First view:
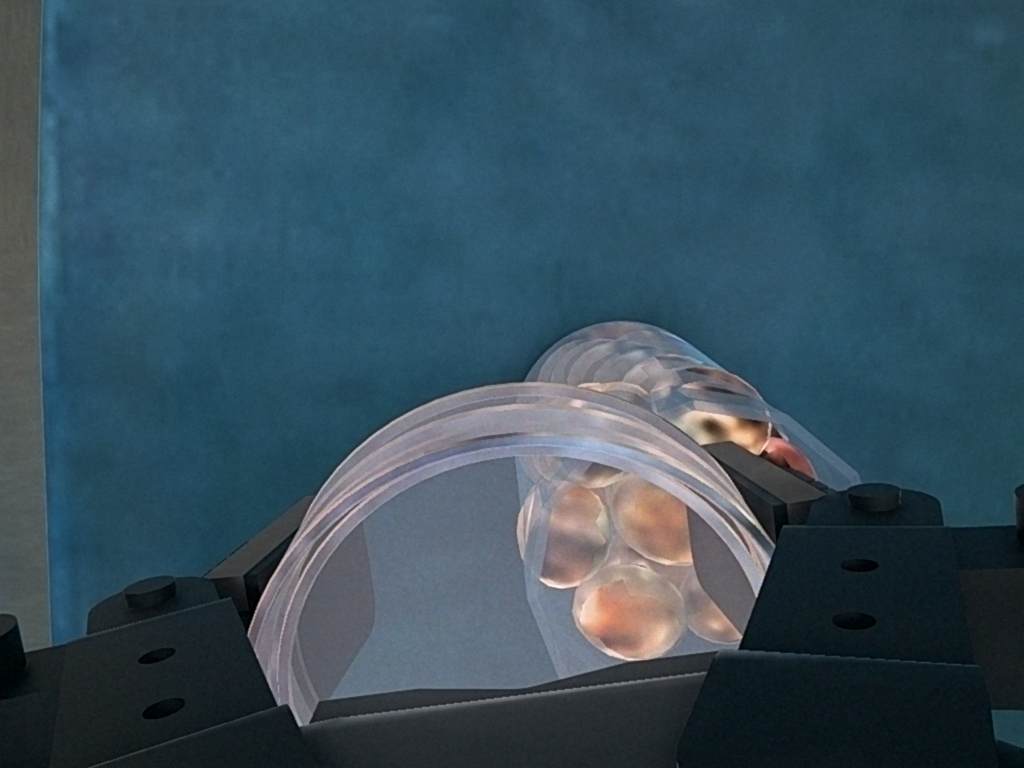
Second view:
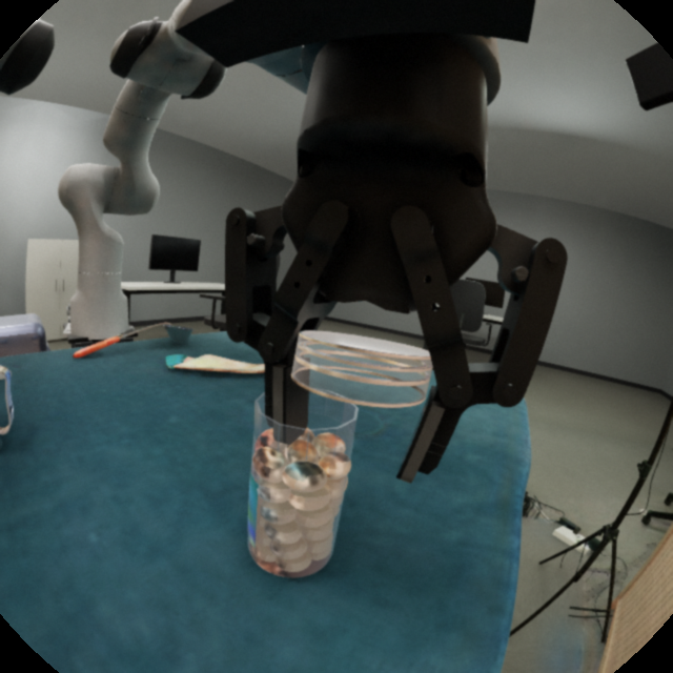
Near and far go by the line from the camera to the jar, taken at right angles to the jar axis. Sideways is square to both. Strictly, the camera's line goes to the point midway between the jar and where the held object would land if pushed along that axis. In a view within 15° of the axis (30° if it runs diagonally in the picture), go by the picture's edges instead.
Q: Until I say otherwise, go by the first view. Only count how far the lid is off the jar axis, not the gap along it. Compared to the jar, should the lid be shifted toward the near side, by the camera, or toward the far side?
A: Toward the far side, 11.6 mm.
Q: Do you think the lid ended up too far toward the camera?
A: Yes
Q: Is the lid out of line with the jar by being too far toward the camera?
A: Yes
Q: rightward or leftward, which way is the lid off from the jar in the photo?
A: leftward
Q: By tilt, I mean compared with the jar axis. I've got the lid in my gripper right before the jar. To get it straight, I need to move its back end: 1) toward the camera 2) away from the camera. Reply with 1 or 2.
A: 1
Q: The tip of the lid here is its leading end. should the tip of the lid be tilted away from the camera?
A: yes
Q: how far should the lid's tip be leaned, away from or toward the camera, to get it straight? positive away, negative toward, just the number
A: +6°
